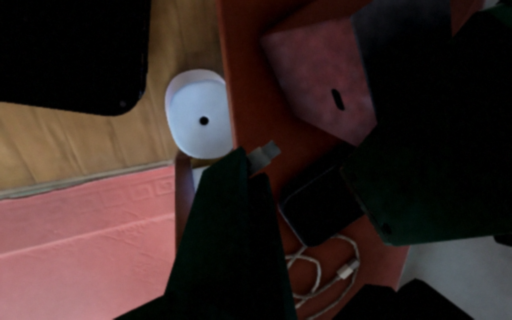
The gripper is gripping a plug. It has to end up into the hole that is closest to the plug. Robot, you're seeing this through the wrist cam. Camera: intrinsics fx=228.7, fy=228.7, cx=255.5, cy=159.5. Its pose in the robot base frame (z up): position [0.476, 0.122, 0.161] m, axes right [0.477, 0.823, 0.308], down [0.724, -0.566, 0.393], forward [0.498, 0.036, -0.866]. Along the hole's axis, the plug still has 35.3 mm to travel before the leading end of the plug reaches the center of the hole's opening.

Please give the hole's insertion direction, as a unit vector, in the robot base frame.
[0.00, 1.00, 0.00]
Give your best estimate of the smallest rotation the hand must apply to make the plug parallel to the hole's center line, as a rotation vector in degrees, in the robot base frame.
[-11, 0, -7]
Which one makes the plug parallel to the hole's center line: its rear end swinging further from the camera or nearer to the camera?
Nearer
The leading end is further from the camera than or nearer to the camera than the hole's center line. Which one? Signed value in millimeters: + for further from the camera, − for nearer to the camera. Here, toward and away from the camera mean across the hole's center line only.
+4.5
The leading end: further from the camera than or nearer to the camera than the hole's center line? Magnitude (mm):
Further, 4.5 mm
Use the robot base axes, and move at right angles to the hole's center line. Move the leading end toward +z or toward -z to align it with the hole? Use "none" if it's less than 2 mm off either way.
+z
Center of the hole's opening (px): (337, 99)
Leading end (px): (277, 146)
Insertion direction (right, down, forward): [0.82, -0.57, 0.04]
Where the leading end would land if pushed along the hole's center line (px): (336, 105)
